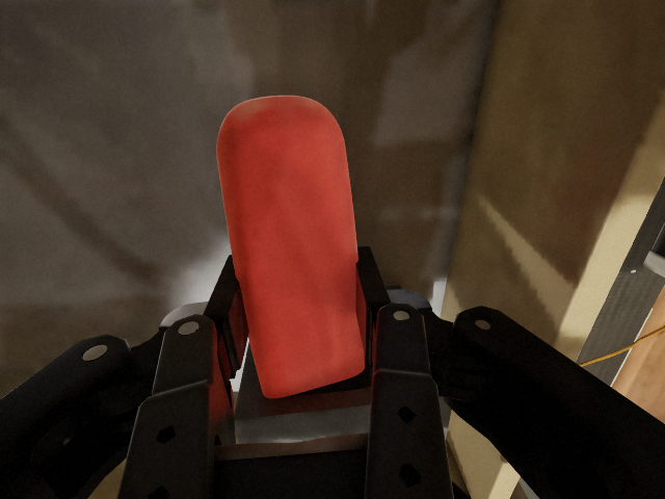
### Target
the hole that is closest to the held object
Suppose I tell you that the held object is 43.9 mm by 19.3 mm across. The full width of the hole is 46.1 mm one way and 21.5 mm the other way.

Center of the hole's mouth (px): (323, 371)
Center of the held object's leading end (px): (312, 370)
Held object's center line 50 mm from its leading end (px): (298, 272)
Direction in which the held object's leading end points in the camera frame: [0.07, 0.88, 0.47]
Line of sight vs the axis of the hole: 40.8°
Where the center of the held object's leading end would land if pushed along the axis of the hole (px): (312, 371)
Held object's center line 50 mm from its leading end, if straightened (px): (301, 271)
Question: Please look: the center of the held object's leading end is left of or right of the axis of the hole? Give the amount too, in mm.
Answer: Left, 4 mm
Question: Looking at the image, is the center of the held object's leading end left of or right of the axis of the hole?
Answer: Left
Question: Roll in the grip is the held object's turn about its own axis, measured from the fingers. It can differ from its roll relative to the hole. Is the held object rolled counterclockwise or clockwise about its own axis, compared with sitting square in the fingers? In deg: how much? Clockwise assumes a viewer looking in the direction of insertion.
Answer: Counterclockwise, 11.7°
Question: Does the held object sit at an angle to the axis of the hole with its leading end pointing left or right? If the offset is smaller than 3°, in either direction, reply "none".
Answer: none
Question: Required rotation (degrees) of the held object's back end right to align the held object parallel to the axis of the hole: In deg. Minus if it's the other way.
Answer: 1.3
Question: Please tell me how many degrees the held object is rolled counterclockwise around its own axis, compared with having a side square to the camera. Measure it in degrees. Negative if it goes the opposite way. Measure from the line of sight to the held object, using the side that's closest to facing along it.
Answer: 6.2
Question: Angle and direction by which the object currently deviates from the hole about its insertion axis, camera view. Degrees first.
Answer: 11.3° counterclockwise
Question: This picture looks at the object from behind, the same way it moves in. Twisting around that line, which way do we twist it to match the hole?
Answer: Clockwise.
